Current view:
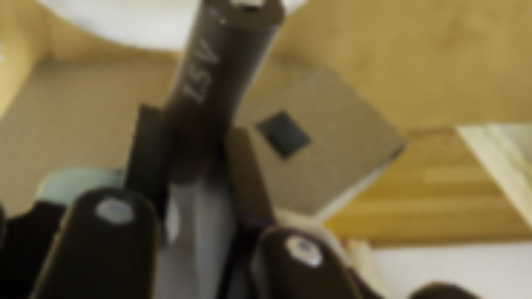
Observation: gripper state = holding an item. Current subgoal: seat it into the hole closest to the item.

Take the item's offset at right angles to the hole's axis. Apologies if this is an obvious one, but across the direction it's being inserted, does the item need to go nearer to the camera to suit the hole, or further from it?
nearer
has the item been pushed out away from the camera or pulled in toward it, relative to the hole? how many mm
pushed out away from the camera, 7 mm
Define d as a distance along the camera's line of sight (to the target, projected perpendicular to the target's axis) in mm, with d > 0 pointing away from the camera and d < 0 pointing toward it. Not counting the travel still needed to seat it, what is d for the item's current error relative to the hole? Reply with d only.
7
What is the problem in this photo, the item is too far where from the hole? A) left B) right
B
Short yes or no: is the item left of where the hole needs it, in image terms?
No
